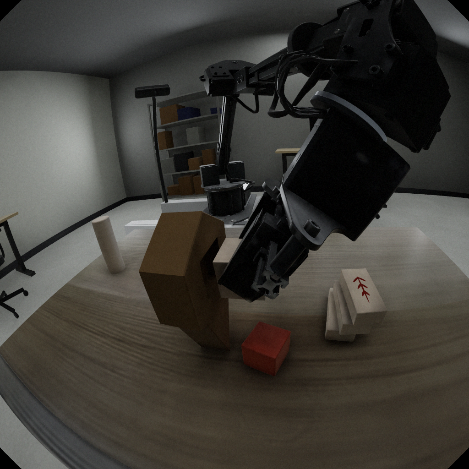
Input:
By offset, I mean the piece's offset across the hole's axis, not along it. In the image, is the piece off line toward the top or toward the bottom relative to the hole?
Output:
Toward the top

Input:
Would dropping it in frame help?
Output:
Yes

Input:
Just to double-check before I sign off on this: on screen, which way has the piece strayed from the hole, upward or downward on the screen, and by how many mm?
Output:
Upward, 2 mm

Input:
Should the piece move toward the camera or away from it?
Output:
toward

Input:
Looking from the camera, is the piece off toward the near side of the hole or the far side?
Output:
Far side
